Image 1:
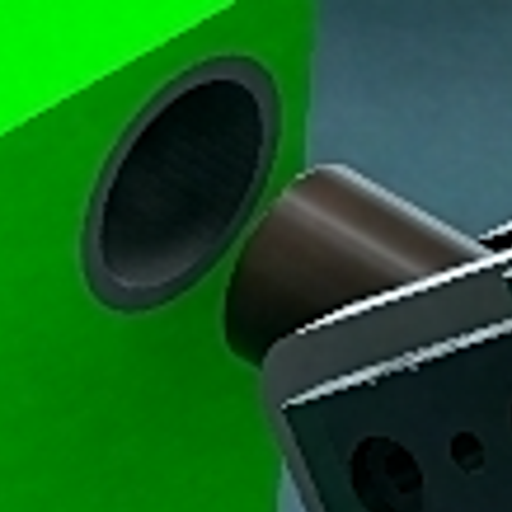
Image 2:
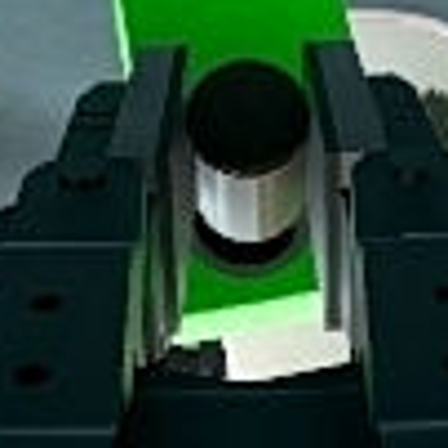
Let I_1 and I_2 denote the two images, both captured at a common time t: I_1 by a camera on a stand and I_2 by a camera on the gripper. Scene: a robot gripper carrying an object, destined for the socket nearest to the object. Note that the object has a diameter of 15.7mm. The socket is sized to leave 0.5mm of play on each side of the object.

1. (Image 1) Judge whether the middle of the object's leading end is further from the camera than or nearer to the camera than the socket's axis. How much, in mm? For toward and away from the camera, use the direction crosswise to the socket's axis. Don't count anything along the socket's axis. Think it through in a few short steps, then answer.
Image 1: leading end at (290, 261), socket at (181, 184)
Image 2: leading end at (250, 188), socket at (246, 212)
Let g be the gap along the axis, d the offset away from image 1's camera, and s the offset downward in image 1
s ≈ 0.6 mm
In image 1 it looks 9.5 mm out along the axis: 0.85 g + 0.53 d = 9.5
In image 2 it looks -0.4 mm across the axis (right is positive): -0.95 d + 0.32 s = -0.4
Solving: g = 10.8 mm, d = 0.6 mm
Answer: Further, 0.6 mm

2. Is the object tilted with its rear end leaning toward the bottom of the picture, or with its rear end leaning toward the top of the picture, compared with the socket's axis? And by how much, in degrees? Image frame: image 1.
Up, 2°

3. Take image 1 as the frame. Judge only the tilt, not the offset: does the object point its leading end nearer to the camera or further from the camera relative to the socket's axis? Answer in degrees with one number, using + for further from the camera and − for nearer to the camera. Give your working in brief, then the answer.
If it were straight, the object would be seen about 59° from end-on
It's seen about 62° from end-on
Its rear end leans 62 - 59 = 3° further from the camera, so its leading end points nearer to the camera
Answer: -3
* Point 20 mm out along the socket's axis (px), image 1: (384, 311)
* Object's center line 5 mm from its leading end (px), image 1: (344, 292)
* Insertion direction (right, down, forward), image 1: [-0.74, -0.50, 0.46]
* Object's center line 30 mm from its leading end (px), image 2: (247, 125)
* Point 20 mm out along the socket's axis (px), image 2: (256, 177)
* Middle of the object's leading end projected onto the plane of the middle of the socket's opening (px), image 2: (245, 206)
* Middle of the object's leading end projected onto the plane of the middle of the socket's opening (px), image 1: (181, 193)

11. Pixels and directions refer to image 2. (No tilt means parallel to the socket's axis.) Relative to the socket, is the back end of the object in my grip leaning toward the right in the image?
No

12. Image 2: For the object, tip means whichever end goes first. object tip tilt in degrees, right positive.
4
